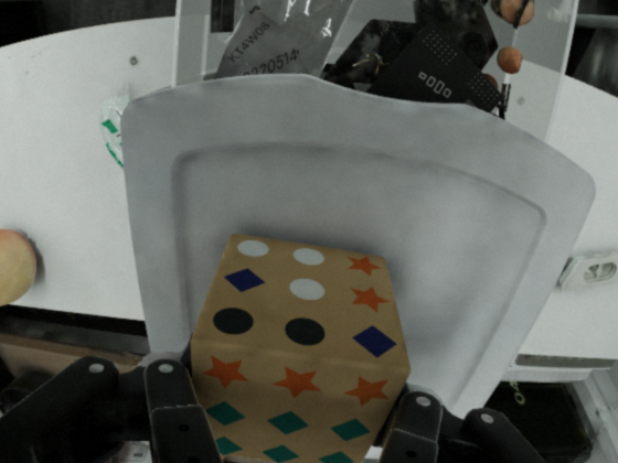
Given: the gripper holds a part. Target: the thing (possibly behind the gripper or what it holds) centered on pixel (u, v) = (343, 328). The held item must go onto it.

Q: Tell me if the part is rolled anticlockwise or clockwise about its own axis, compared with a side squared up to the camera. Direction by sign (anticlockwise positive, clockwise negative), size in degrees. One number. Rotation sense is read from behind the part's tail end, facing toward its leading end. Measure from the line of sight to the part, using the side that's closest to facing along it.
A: -5.0
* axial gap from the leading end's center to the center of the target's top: 3 mm
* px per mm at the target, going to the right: 2.3
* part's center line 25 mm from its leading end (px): (294, 347)
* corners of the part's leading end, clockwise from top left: (230, 231), (385, 255), (350, 362), (225, 344)

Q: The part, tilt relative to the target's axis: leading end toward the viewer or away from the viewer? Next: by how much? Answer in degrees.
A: toward, 0.3°

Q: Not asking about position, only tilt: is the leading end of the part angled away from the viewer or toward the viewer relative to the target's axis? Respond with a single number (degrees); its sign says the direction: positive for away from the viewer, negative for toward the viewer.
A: -0.3

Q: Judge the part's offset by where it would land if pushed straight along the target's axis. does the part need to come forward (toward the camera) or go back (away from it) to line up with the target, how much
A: back, 15 mm

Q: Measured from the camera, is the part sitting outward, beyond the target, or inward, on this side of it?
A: Inward

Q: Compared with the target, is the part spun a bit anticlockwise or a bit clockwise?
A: clockwise

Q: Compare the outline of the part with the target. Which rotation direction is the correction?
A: Counterclockwise
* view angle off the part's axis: 38.0°
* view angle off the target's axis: 41.1°
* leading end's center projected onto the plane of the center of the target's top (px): (298, 300)
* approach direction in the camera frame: [0.06, -0.61, 0.79]
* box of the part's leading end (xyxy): [225, 231, 385, 362]
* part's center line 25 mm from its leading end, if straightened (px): (293, 347)

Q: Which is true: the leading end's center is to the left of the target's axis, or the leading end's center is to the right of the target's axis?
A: left
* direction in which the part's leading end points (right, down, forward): [0.06, -0.62, 0.78]
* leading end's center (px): (297, 304)
